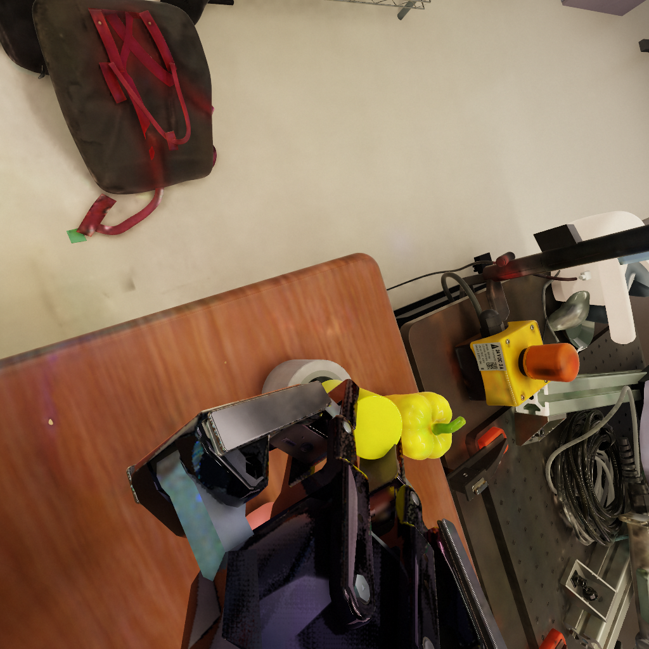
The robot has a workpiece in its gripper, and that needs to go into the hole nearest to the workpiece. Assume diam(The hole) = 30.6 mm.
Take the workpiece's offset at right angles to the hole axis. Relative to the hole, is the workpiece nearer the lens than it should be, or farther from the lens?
Farther
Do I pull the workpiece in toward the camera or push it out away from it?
Pull it in toward the camera, 3.2 mm.
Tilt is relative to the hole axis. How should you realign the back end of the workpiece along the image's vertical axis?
Tilt it up
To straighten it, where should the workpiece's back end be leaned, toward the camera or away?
It should be leaned away from the camera.
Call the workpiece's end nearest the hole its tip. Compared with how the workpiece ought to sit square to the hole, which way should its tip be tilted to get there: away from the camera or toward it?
Toward it
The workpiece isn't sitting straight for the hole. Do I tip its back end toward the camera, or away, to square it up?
Away
